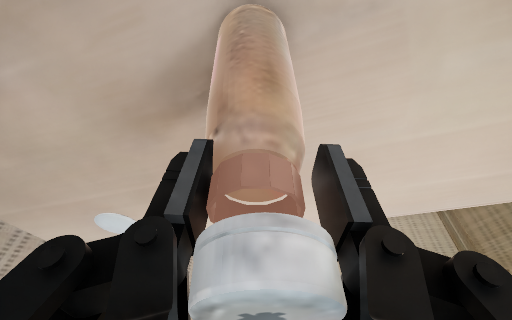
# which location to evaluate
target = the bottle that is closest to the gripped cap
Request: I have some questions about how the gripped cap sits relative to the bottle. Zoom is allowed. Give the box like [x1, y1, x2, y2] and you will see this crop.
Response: [110, 60, 370, 320]
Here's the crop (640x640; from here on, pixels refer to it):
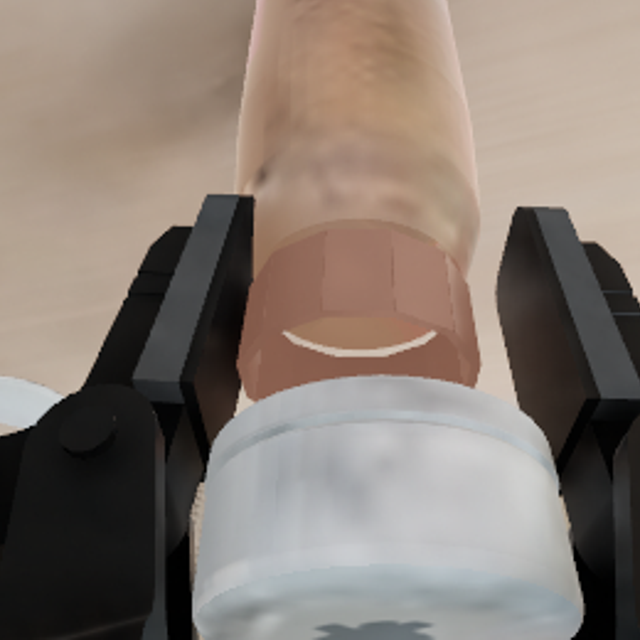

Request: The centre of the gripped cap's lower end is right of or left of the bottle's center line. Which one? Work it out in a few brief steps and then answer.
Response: Leading end at (379, 471), bottle at (359, 382)
Gap along the axis ≈ 14.6 mm
Pushed straight on, it lands at (378, 367)
Its miss has a component of 19.5 px right
Scale that way ≈ 7.05 px/mm
Offset = 19.5 / 7.05 = 2.8 mm
Final answer: right

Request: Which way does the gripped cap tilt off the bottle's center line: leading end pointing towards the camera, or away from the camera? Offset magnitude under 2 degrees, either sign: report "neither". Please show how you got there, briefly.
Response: Leading end at (379, 471)
10 mm back along its center line: (381, 559)
If it were straight, that would be at (380, 562)
The difference has a component of 2.0 px towards the camera
At about 2.64 px/mm, that's 2.0 / 2.64 = 0.8 mm
Its rear end leans asin(0.8 / 10) = 5° that way, so its leading end points away from the camera
Final answer: away

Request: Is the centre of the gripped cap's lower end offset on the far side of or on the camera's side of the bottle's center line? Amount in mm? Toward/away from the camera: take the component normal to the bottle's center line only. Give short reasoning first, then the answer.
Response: Leading end at (379, 471), bottle at (359, 382)
Gap along the axis ≈ 14.6 mm
Pushed straight on, it lands at (378, 367)
Its miss has a component of 14.5 px towards the camera
Scale that way ≈ 3.69 px/mm
Offset = 14.5 / 3.69 = 3.9 mm
Final answer: 3.9 mm to the camera's side
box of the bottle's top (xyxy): [236, 310, 479, 435]
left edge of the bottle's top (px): (238, 381)
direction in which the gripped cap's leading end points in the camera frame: [0.00, -0.67, 0.74]
